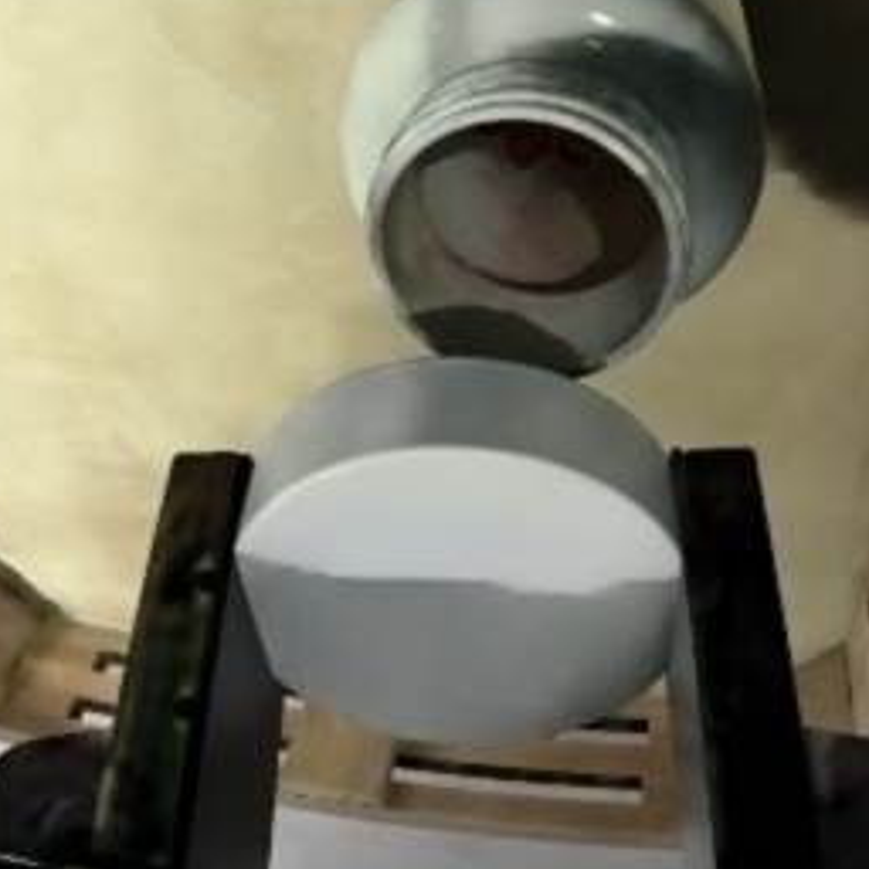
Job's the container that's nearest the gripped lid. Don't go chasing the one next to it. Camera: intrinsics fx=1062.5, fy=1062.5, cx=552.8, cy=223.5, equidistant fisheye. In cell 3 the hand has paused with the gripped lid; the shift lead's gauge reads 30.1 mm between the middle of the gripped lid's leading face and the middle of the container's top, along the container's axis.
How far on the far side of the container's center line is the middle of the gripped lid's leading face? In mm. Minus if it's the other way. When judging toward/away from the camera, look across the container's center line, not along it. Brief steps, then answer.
Leading end at (464, 529), container at (520, 254)
Gap along the axis ≈ 30.1 mm
Pushed straight on, it lands at (511, 343)
Its miss has a component of 88.5 px farther from the camera
Scale that way ≈ 7.53 px/mm
Offset = 88.5 / 7.53 = 11.8 mm
So: +11.8
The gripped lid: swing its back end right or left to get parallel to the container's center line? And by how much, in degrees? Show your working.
Leading end at (464, 529)
10 mm back along its center line: (460, 612)
If it were straight, that would be at (444, 610)
The difference has a component of 16.3 px right
At about 11.88 px/mm, that's 16.3 / 11.88 = 1.4 mm
Its back end leans asin(1.4 / 10) = 8° that way, so its leading end points left
So: 8° left
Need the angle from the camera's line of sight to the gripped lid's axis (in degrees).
46
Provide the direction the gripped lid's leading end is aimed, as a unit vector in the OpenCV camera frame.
[-0.03, -0.49, 0.87]
